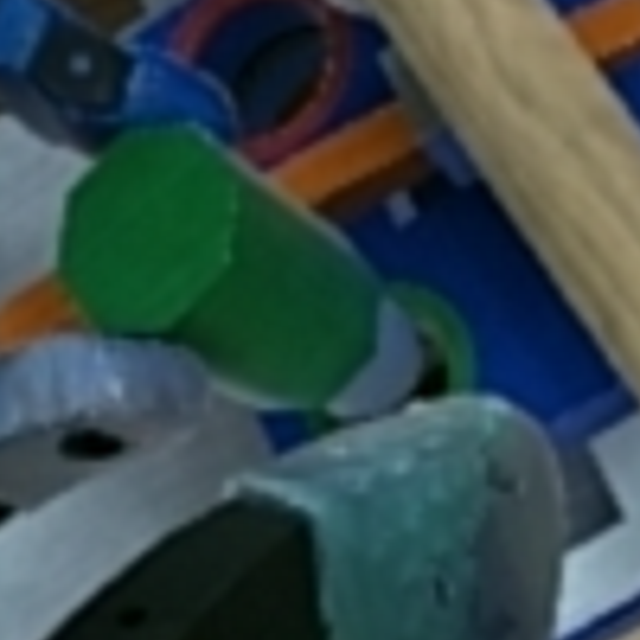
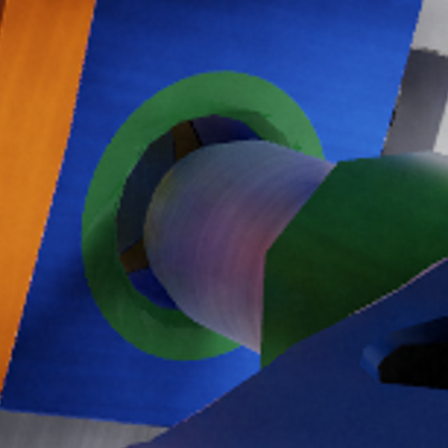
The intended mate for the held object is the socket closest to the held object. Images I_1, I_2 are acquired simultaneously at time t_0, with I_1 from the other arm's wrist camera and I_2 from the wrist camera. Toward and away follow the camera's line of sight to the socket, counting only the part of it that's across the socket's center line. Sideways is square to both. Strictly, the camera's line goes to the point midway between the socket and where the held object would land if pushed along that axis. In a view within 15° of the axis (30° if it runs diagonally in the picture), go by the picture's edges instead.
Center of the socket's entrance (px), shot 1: (385, 378)
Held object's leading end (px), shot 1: (373, 364)
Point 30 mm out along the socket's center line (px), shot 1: (294, 326)
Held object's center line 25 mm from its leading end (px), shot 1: (296, 319)
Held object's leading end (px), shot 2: (211, 222)
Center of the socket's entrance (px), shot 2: (210, 218)
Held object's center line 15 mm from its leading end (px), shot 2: (311, 264)
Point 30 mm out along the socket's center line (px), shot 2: (425, 306)
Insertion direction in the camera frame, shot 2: [-0.56, -0.22, 0.80]
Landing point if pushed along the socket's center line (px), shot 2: (195, 216)
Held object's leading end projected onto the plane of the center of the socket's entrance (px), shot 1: (380, 368)

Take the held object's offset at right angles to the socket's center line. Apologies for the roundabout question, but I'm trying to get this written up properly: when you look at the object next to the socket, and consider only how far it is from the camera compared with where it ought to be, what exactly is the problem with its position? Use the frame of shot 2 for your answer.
It's too close to the camera

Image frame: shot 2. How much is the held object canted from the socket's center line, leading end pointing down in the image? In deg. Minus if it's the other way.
-0.3

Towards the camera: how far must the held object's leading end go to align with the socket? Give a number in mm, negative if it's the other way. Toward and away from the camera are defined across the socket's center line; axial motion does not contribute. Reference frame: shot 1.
1.4

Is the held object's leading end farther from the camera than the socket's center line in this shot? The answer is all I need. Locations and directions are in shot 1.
Yes
